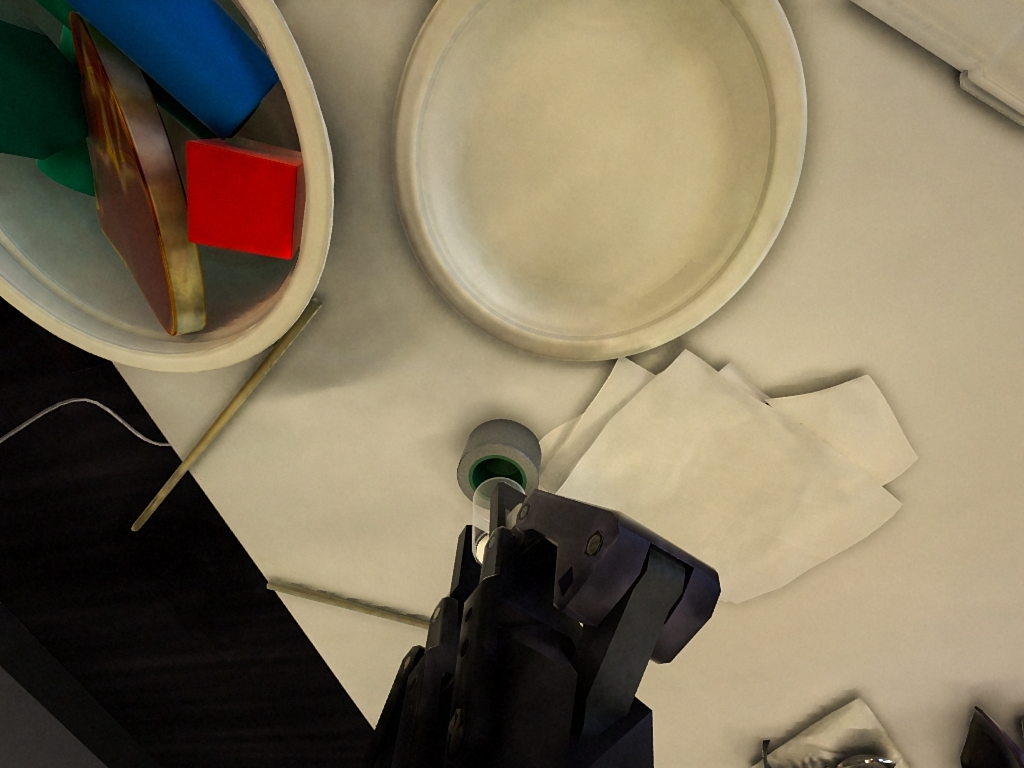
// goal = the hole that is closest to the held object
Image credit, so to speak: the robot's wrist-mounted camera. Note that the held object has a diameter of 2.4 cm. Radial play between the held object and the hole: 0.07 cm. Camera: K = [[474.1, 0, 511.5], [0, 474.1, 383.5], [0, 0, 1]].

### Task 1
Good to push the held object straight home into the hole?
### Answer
Not yet. Swing the held object's rear end 6 degrees left and 9 degrees away from the camera, pivoting on its leading end. Shift the held object 3.2 mm left and 5.5 mm away from the camera. Then push it straight in.
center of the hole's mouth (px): (497, 479)
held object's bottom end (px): (499, 500)
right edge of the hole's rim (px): (522, 485)
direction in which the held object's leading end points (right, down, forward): [-0.02, -0.31, 0.95]
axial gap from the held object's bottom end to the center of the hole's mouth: 21.6 mm
